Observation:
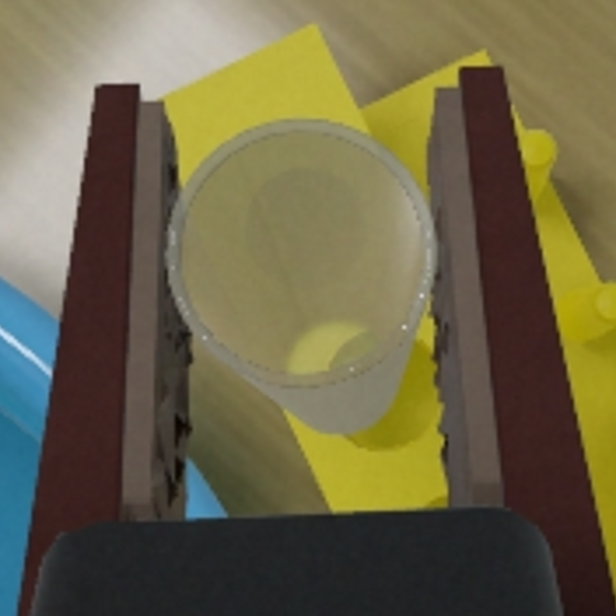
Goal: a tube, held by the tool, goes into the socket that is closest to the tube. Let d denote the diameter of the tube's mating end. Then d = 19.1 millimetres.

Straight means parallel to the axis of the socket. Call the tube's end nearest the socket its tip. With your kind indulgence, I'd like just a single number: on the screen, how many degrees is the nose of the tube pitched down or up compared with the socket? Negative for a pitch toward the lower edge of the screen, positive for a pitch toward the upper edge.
-2°
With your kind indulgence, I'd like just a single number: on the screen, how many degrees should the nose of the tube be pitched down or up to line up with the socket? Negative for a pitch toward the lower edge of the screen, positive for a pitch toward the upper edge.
+2°
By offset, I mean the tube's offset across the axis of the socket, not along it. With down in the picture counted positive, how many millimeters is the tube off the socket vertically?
-2 mm
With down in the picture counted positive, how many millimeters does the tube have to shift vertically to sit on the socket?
2 mm
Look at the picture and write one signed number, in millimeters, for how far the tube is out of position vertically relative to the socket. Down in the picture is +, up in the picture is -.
-2 mm
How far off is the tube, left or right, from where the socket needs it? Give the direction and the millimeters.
7 mm left
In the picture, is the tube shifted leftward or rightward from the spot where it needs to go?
It's shifted leftward.
